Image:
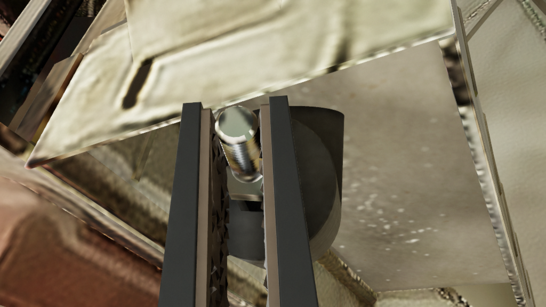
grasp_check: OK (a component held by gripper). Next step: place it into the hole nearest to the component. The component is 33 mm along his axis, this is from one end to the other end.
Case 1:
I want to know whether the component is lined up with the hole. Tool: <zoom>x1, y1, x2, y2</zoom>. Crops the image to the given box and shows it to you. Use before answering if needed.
<zoom>170, 90, 310, 230</zoom>
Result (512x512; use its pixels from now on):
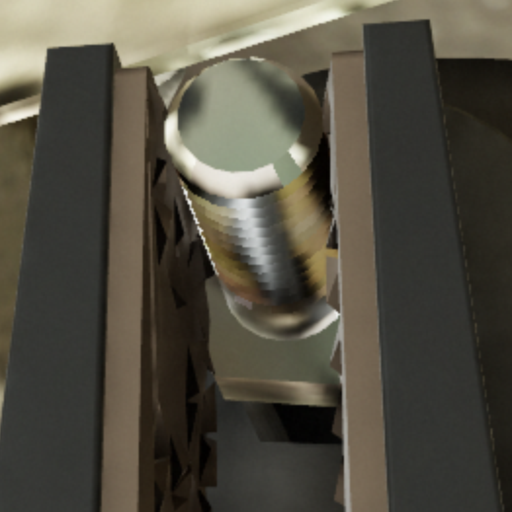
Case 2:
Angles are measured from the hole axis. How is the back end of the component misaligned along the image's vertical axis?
Tilted up
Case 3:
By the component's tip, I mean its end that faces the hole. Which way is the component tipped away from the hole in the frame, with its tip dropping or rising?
dropping
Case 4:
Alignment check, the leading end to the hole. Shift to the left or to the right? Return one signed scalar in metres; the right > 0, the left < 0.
0.0010
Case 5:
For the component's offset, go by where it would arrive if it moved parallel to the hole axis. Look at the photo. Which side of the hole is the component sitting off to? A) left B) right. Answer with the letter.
A
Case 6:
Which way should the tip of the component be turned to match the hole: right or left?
Right
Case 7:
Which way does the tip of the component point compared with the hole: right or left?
Left
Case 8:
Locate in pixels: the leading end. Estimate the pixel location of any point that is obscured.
(296,309)
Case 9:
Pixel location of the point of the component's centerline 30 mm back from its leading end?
(247,139)
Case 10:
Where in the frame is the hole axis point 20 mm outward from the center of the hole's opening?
(273,267)
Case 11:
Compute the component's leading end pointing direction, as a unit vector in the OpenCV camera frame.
[0.06, 0.40, 0.92]
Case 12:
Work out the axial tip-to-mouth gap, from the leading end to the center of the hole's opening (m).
0.0081 m
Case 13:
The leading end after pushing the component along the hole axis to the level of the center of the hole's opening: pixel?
(317,336)
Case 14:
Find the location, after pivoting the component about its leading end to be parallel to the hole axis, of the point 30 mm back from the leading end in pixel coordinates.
(189,176)
